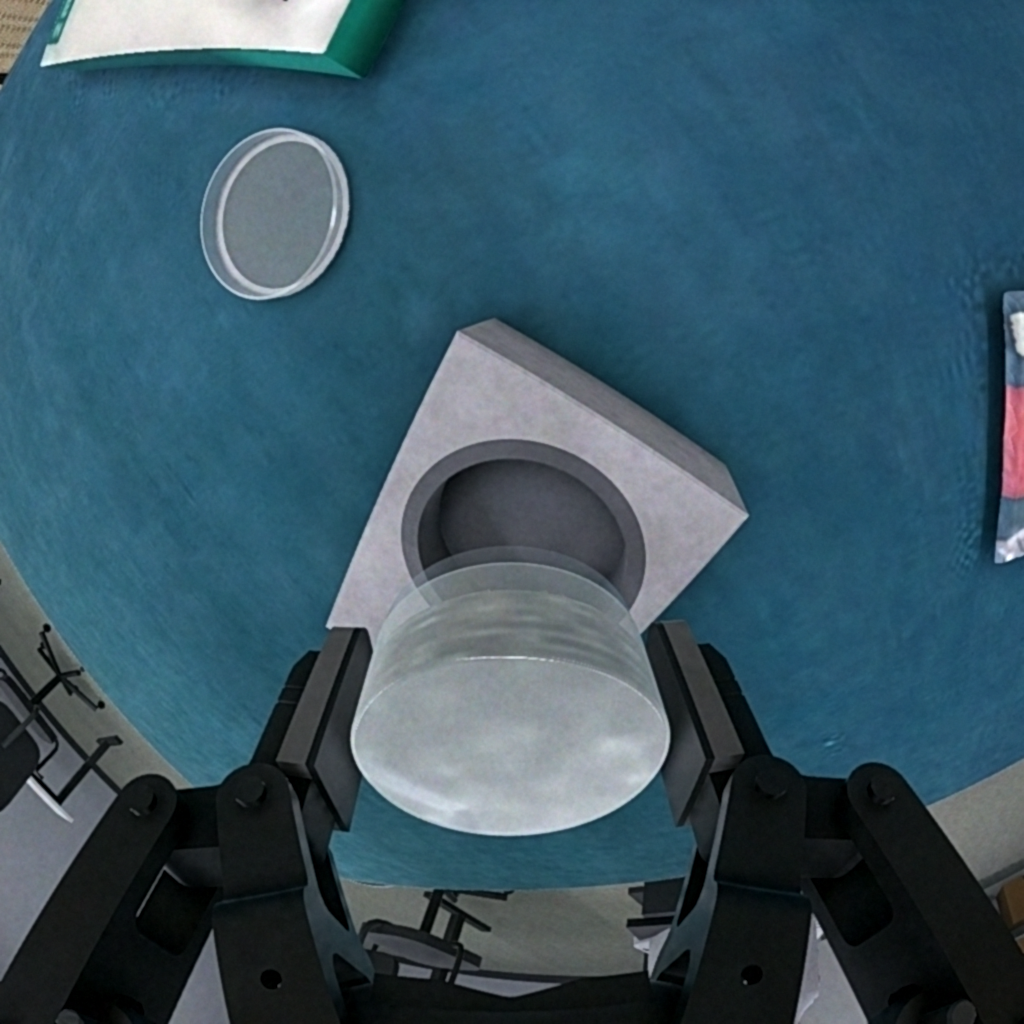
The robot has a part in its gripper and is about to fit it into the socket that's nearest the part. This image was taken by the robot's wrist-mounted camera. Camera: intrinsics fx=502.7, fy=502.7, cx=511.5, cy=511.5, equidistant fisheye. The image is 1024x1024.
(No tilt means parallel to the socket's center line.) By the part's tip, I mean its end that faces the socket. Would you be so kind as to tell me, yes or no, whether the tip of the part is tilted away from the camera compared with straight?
Yes

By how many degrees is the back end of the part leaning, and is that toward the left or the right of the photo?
13°, toward the right.

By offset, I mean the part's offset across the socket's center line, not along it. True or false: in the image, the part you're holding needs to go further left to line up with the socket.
True

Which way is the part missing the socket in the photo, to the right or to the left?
It's missing it to the right.

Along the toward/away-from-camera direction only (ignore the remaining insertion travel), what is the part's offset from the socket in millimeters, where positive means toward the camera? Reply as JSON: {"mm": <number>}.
{"mm": -3.1}

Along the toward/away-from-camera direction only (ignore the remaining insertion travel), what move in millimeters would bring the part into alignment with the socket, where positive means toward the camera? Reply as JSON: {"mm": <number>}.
{"mm": 3.1}
